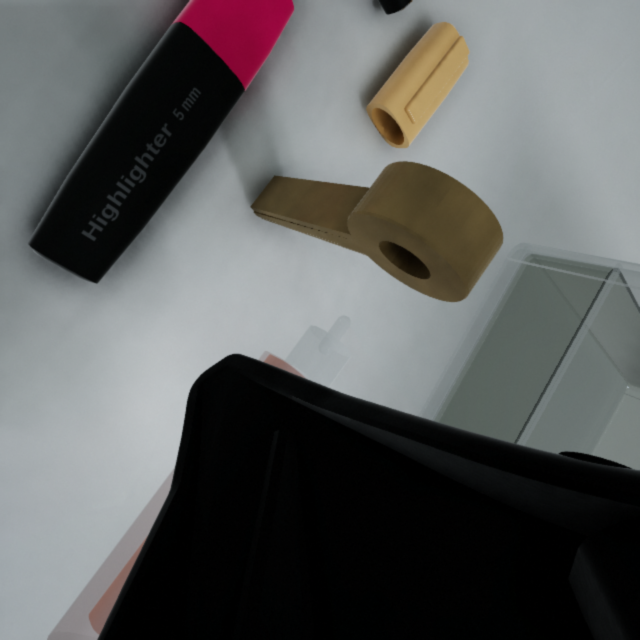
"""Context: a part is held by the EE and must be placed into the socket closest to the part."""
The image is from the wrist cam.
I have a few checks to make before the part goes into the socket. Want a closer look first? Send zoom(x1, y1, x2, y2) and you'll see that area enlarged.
zoom(310, 200, 540, 430)
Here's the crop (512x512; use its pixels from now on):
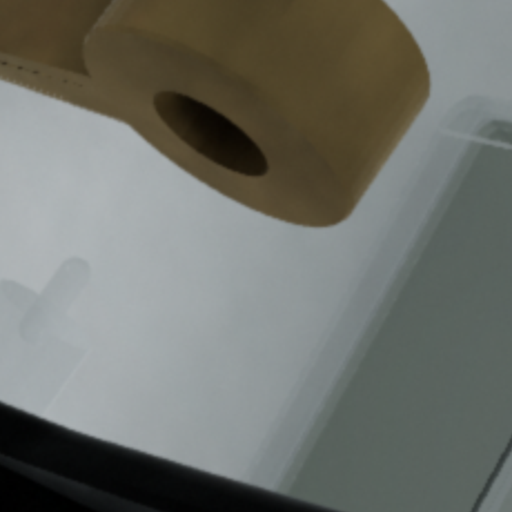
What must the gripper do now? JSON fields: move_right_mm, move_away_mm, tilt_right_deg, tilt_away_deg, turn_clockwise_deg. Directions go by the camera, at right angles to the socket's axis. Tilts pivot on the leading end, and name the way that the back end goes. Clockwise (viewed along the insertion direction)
{"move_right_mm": 3.2, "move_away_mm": -3.7, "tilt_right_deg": 0, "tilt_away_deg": 8, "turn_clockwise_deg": 0}
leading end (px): [84, 260]
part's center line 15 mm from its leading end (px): [5, 367]
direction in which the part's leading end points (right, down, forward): [0.58, -0.77, 0.26]
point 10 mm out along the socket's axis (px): [157, 207]
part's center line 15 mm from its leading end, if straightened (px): [5, 370]
